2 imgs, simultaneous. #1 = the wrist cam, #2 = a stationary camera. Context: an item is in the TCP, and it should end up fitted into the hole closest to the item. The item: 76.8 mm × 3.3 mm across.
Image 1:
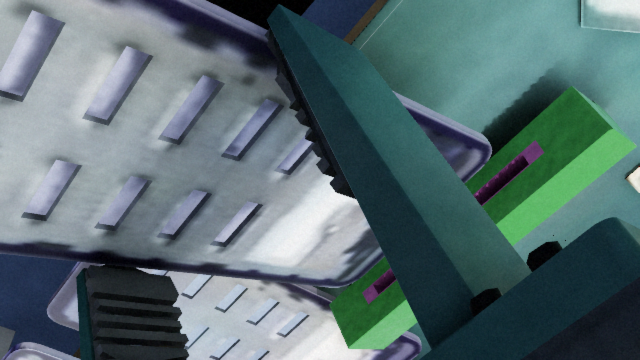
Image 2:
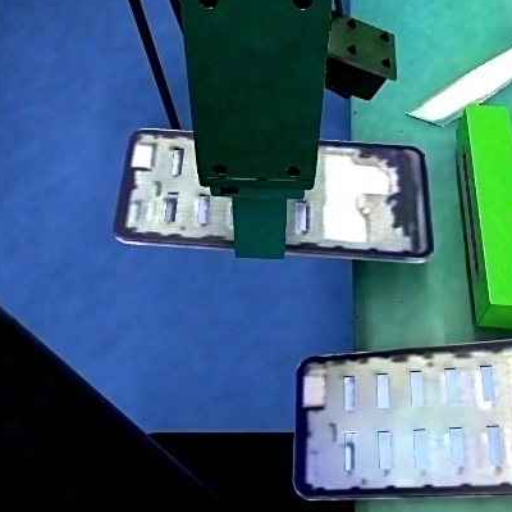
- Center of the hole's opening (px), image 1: (444, 229)
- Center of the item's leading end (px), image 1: (417, 221)
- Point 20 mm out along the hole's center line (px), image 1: (413, 220)
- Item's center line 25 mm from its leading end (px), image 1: (370, 210)
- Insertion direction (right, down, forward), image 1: [0.70, 0.20, 0.69]
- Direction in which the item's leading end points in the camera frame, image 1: [0.70, 0.20, 0.69]
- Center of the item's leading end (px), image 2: (430, 202)
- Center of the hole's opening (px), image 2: (470, 210)
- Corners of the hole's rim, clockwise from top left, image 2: (465, 151), (479, 270), (476, 275), (462, 157)
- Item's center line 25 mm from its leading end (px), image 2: (382, 199)
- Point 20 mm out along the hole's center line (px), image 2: (432, 207)
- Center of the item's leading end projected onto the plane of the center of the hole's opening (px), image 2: (471, 205)
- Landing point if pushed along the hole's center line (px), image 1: (451, 230)
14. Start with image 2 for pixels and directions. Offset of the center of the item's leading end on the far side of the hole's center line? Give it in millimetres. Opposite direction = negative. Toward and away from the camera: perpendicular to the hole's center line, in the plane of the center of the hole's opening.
-0.5
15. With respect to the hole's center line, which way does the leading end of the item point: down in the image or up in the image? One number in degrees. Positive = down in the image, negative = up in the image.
0
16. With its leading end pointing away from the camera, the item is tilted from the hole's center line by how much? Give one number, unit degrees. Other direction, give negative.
0
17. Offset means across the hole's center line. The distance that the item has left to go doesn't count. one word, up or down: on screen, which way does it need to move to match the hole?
down
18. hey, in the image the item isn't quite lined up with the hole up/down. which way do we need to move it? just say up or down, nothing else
down
